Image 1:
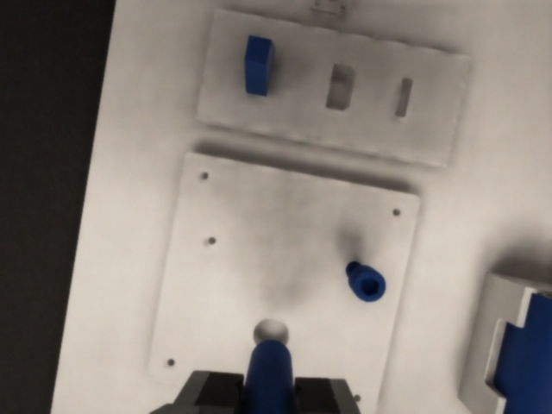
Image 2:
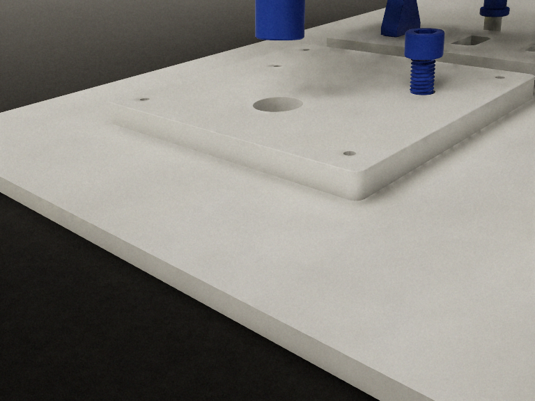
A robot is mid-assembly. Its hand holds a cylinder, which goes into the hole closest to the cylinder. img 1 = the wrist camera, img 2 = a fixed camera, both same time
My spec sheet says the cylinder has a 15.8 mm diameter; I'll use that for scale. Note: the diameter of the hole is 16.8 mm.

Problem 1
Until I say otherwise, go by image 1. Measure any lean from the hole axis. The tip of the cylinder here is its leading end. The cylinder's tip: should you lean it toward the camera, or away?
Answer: toward

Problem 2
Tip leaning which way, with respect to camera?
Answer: Away from the camera.

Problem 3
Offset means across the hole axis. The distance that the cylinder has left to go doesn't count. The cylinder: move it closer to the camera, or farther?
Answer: Farther
